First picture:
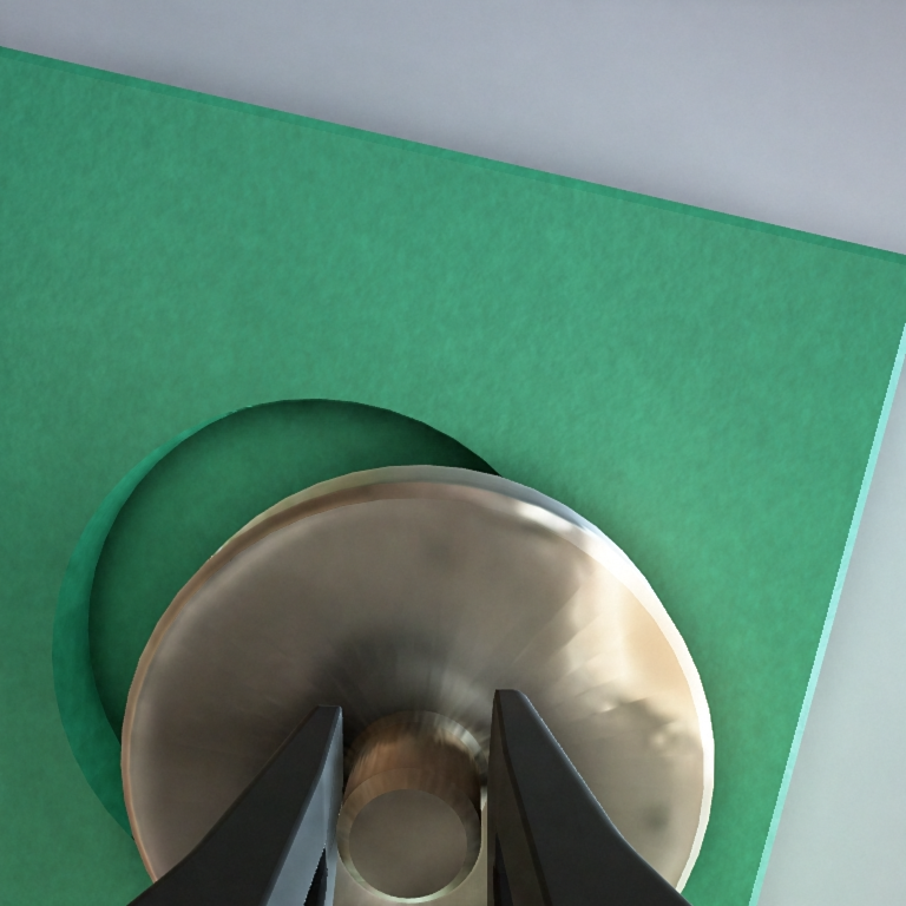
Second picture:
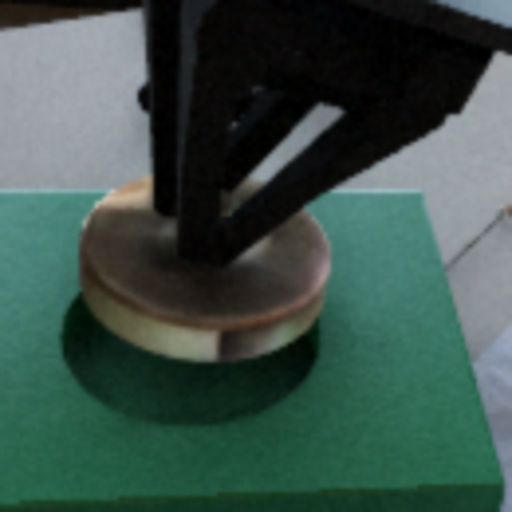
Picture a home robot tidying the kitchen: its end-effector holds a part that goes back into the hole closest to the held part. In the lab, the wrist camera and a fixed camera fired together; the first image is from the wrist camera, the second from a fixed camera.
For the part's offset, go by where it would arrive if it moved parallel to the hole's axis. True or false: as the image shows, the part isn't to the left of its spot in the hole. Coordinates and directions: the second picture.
True
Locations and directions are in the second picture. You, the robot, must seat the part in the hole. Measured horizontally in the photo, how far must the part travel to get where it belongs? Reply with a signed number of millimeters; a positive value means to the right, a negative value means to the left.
-3.0 mm
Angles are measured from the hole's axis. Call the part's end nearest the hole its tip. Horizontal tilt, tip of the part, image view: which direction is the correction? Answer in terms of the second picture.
Right
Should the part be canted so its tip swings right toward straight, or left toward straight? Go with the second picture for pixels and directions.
Right
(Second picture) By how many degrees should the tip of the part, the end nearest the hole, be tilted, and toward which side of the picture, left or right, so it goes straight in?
4° to the right
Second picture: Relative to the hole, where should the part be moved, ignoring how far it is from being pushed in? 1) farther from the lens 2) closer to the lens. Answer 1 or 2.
2
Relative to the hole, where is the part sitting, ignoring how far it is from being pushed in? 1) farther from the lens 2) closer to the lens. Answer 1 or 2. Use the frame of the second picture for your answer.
1
